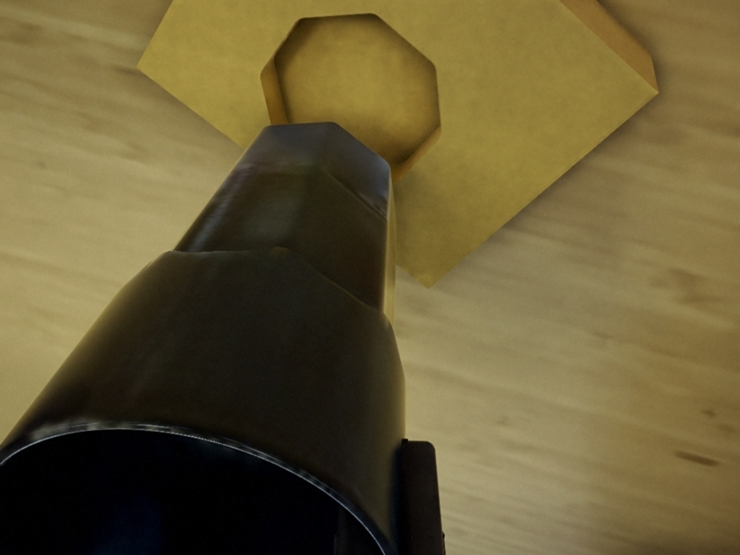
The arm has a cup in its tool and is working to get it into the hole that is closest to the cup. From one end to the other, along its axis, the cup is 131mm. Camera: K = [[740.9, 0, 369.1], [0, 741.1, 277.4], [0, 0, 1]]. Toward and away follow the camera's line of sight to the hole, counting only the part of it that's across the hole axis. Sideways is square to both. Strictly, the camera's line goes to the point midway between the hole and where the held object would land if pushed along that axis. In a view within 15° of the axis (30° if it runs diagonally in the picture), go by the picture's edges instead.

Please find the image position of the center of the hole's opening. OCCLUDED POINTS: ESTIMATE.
[350, 105]
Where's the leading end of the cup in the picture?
[313, 195]
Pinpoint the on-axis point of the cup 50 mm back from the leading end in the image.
[281, 292]
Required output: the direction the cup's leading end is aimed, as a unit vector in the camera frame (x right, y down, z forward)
[0.11, -0.60, 0.79]
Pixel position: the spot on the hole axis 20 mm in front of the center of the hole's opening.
[333, 134]
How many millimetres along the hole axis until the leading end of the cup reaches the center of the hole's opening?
15 mm
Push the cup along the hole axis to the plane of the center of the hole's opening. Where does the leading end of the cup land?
[326, 172]
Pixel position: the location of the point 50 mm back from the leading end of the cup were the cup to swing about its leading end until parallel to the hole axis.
[262, 292]
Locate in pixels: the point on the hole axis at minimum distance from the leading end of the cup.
[338, 126]
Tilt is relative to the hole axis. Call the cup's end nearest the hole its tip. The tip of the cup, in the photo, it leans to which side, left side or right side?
left
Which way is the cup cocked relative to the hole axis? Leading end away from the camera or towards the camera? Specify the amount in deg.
Away, 4 degrees
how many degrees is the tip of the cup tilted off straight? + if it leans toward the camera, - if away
-4°
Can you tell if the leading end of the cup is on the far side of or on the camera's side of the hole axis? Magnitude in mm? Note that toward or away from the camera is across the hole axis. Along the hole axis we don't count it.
Far side, 26 mm
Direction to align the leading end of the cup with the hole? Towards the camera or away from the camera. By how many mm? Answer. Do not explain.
Towards, 26 mm
